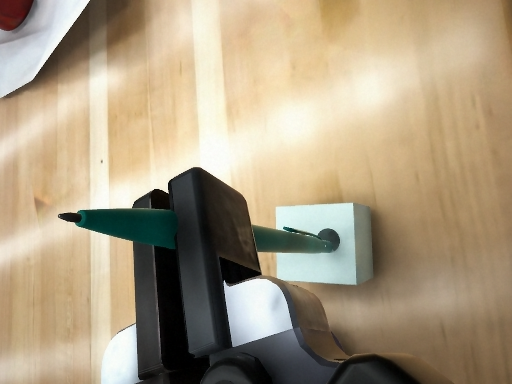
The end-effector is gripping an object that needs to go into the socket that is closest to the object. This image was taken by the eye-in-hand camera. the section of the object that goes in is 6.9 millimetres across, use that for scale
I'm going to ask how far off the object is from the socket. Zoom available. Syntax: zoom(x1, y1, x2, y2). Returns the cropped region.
zoom(270, 230, 370, 330)
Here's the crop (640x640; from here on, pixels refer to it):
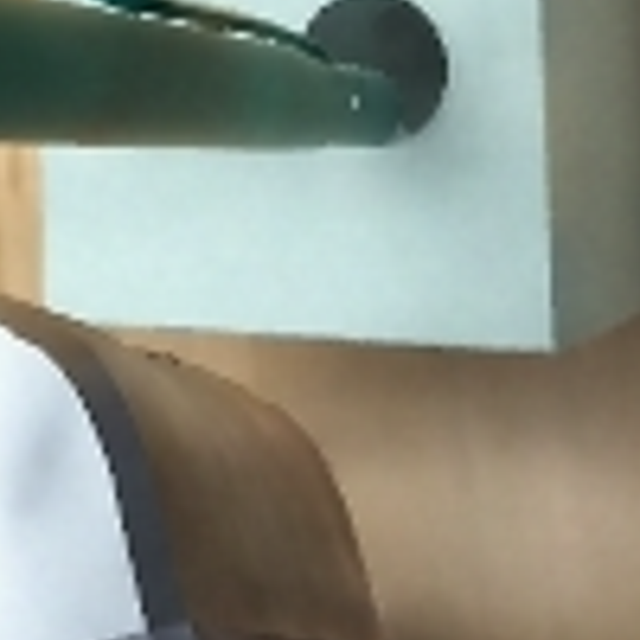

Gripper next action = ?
Swing the object's back end 4° toward the bottom of the picture and 4° away from the viewer, pivoting on its leading end. Move the object 3.1 mm toward the top of the picture. Then push it straight in.

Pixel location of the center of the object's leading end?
(367, 108)

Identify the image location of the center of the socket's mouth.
(371, 67)

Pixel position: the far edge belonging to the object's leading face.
(330, 111)

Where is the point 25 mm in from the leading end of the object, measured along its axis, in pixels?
(270, 96)

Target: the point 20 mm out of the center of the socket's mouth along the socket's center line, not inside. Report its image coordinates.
(279, 73)

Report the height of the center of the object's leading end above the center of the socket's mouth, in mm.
1.8

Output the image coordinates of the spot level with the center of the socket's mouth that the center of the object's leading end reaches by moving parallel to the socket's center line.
(374, 107)

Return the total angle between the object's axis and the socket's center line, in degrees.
5

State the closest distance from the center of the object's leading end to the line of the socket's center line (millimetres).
3.1
